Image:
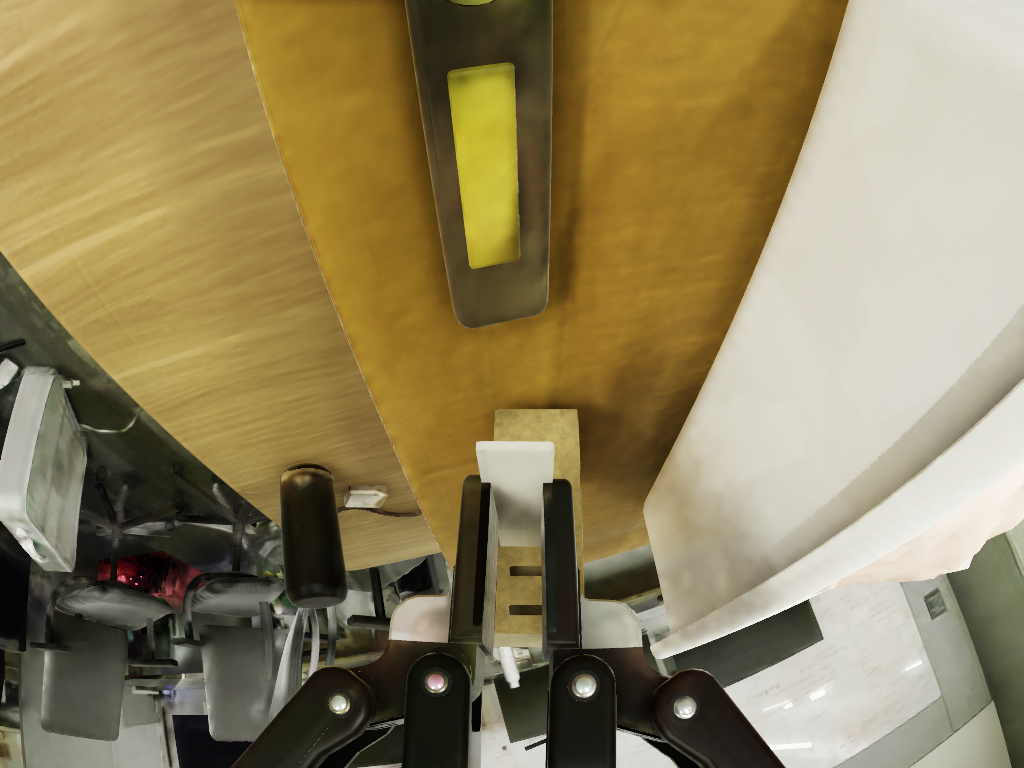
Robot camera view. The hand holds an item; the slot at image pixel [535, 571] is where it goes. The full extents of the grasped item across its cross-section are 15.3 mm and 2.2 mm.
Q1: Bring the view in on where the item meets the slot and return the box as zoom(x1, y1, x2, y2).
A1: zoom(430, 450, 600, 620)
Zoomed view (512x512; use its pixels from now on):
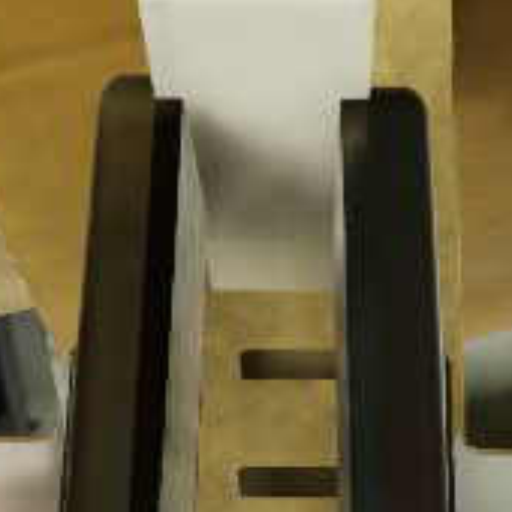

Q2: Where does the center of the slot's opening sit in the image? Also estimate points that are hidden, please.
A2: [316, 364]

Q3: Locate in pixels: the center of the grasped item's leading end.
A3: [275, 284]

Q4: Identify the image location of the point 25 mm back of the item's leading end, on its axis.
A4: [269, 179]

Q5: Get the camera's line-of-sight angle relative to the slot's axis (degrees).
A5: 14

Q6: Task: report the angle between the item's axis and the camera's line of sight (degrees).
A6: 20

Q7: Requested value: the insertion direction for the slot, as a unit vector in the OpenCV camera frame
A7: [0.03, 0.56, 0.83]

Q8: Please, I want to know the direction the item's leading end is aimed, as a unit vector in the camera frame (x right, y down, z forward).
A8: [0.03, 0.61, 0.80]

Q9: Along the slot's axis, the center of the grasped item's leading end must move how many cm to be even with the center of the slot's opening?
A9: Can't tell exactly when looking along the axis: probably 0.60 to 2.40 cm. A look from the side would settle it.

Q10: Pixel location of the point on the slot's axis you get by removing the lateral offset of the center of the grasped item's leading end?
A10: [318, 309]

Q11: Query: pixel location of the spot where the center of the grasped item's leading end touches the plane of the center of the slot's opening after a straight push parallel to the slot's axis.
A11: [278, 342]

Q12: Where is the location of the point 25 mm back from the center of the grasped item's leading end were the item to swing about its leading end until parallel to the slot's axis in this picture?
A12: [271, 194]

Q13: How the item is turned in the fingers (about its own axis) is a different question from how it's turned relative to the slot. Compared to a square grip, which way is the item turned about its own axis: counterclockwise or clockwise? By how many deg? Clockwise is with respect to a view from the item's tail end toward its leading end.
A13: 0°

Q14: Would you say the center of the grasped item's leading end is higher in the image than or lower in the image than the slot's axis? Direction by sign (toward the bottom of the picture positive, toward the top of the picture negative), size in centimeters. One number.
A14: -0.25

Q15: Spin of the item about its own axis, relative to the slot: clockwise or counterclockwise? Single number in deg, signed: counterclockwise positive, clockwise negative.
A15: 0

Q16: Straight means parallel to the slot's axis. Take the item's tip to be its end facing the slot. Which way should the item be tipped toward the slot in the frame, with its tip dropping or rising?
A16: rising
